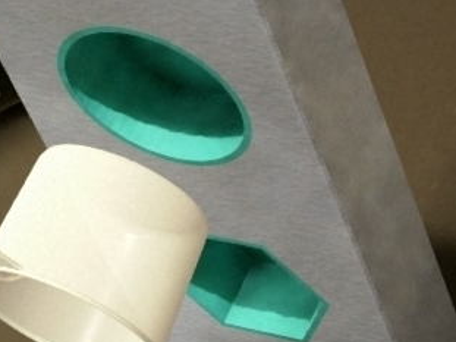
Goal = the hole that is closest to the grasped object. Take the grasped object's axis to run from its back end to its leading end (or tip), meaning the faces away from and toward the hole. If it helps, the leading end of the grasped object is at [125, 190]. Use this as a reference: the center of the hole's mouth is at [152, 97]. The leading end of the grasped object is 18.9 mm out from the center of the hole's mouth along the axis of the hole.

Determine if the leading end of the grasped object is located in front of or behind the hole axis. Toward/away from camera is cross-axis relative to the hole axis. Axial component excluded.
behind

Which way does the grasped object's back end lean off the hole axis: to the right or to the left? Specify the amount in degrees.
right, 2.7 degrees

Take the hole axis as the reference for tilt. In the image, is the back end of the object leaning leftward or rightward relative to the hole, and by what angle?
Rightward, 2.7°

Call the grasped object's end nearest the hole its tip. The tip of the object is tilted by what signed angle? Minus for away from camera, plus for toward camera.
+8.4°

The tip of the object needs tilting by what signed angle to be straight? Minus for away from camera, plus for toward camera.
-8.4°
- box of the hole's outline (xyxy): [64, 32, 243, 160]
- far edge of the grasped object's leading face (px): [110, 216]
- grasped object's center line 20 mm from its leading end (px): [92, 262]
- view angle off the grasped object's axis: 69.9 degrees
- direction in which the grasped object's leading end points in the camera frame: [0.43, -0.82, 0.39]
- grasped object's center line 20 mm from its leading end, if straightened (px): [91, 256]
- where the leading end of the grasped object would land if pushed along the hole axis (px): [157, 130]
